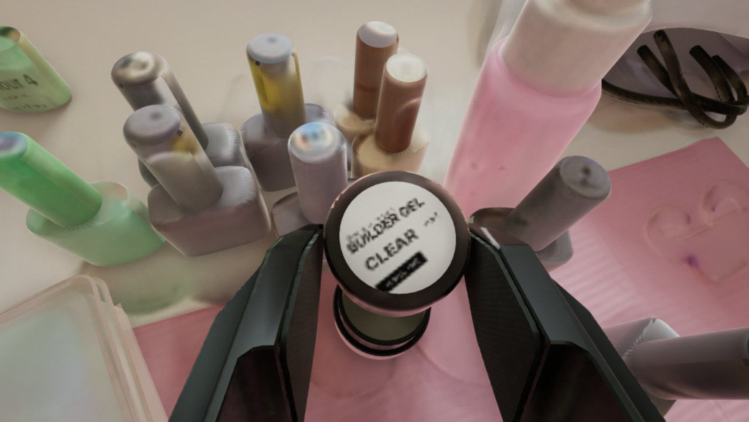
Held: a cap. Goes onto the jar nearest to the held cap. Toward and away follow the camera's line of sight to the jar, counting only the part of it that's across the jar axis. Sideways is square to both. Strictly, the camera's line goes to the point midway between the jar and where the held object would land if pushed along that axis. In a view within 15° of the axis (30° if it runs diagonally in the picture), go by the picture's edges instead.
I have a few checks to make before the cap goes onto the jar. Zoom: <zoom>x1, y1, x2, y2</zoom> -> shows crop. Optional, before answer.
<zoom>250, 160, 510, 420</zoom>
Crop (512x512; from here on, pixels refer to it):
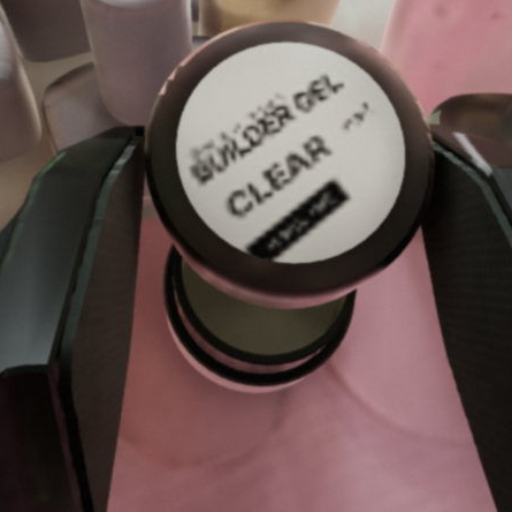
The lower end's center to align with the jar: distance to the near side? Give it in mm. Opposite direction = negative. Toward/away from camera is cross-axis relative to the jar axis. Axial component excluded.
5.9
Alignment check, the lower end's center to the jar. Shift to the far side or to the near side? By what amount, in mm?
Near side, 5.9 mm
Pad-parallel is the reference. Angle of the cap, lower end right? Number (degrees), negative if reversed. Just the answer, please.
0
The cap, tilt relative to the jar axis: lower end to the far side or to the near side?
Far side
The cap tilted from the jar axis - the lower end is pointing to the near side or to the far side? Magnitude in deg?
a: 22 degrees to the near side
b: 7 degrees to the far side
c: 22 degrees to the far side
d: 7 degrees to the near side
b
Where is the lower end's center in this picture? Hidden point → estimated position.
[282, 177]
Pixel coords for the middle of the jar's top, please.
[266, 265]
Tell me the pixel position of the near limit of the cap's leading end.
[233, 298]
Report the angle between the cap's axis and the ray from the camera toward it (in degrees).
15 degrees
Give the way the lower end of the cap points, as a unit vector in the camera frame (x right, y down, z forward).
[-0.03, 0.35, 0.94]
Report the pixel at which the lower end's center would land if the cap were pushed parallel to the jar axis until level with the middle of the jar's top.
[263, 229]
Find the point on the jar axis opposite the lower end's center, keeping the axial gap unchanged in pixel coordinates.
[286, 221]
